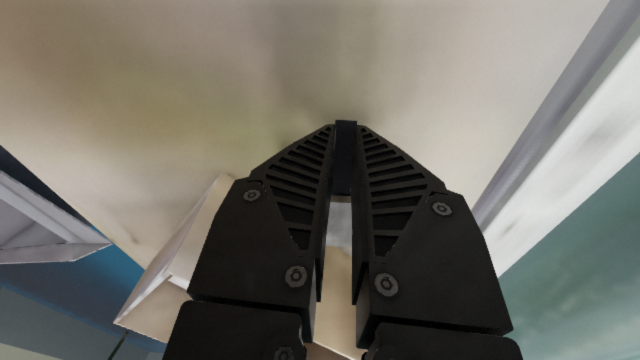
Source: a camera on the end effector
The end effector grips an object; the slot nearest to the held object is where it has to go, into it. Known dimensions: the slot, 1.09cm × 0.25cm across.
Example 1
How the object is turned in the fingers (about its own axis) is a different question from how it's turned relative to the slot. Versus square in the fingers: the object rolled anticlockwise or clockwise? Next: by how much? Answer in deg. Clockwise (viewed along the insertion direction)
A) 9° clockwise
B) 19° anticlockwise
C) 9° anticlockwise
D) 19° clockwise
A
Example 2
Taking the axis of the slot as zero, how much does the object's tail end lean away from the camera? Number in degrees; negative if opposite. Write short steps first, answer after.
If it were straight, the object would be seen about 47° from end-on
It's seen about 61° from end-on
Its tail end leans 61 - 47 = 14° further from the camera, so its leading end points nearer to the camera
Final answer: 14
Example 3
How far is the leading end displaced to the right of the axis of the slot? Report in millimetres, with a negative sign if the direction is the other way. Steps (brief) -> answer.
Leading end at [340, 192], slot at [340, 193]
Gap along the axis ≈ 1.3 mm
Pushed straight in, it lands at [340, 194]
Its miss has a component of 0.3 px to the right
Scale that way ≈ 1.86 px/mm
Offset = 0.3 / 1.86 = 0.2 mm
Final answer: 0.2
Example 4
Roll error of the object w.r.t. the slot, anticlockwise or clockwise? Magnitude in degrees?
11° clockwise
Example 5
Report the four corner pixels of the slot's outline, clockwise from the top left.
[330, 191], [350, 192], [350, 195], [330, 195]
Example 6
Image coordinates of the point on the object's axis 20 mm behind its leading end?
[343, 157]
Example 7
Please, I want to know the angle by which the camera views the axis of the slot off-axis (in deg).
46
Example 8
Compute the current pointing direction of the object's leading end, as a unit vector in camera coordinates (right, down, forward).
[-0.02, 0.90, 0.43]
